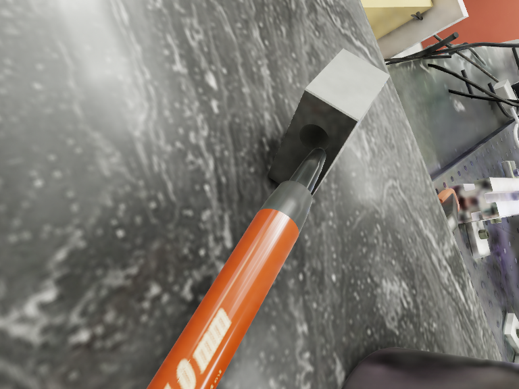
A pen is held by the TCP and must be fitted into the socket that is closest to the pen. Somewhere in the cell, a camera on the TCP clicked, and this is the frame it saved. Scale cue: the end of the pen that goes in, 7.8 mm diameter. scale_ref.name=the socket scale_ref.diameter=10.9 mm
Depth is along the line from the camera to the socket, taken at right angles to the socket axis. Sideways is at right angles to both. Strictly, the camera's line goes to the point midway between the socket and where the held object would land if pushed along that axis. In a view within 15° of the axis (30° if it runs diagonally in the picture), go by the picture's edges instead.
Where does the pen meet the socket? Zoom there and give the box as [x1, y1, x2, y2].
[270, 100, 380, 210]
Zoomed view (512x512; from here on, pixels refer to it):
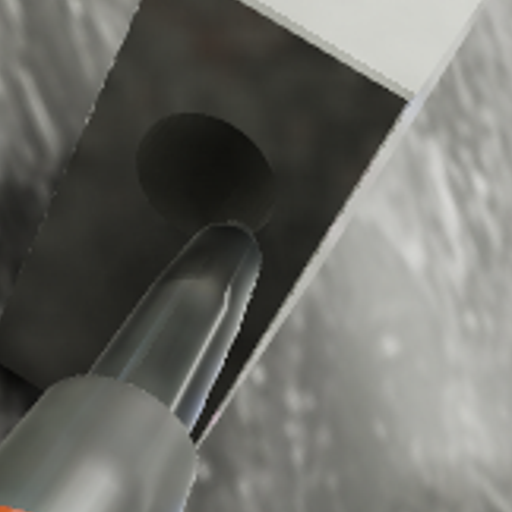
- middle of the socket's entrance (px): x=204, y=178
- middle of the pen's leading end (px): x=239, y=232
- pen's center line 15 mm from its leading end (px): x=162, y=362
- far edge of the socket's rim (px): x=171, y=224
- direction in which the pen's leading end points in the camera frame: [0.44, -0.66, 0.61]
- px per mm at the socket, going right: 13.9
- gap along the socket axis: 0.1 mm
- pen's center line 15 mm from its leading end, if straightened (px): x=151, y=350
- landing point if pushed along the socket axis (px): x=239, y=231
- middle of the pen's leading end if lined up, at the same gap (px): x=204, y=179
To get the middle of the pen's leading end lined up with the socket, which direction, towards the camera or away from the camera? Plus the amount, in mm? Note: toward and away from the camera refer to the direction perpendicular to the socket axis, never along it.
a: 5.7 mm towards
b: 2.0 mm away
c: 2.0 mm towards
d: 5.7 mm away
c
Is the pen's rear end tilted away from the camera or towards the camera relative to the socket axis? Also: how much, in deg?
away, 1°
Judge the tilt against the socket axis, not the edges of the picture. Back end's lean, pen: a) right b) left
a
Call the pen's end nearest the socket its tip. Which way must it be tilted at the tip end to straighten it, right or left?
right
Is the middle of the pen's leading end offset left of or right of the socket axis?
right
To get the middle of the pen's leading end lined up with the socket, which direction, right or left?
left
